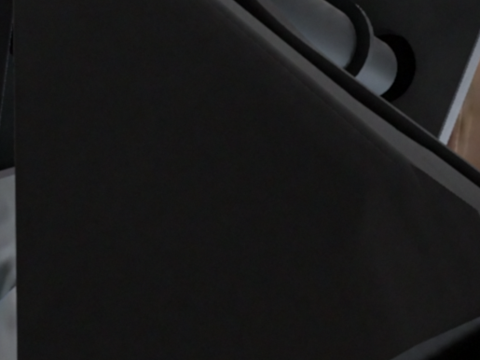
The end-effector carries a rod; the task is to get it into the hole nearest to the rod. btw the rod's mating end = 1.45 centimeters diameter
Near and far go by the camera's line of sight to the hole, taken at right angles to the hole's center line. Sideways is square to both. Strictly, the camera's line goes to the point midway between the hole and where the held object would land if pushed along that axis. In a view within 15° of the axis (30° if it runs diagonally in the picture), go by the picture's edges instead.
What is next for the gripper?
Tilt the rod's rear end 6 degrees to the near side, pivoting on its leading end. Then push it straight in.
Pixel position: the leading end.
[368, 68]
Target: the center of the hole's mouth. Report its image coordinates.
[377, 65]
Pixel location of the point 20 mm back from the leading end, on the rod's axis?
[337, 52]
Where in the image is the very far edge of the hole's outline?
[344, 49]
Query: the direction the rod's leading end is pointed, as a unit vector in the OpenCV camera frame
[0.29, 0.16, 0.94]
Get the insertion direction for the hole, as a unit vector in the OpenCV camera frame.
[0.21, 0.11, 0.97]
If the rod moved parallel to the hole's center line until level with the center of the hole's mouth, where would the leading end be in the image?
[374, 71]
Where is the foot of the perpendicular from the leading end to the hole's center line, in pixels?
[371, 62]
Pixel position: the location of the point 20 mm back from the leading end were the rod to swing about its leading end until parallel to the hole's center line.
[344, 57]
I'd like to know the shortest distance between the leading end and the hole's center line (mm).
1.6
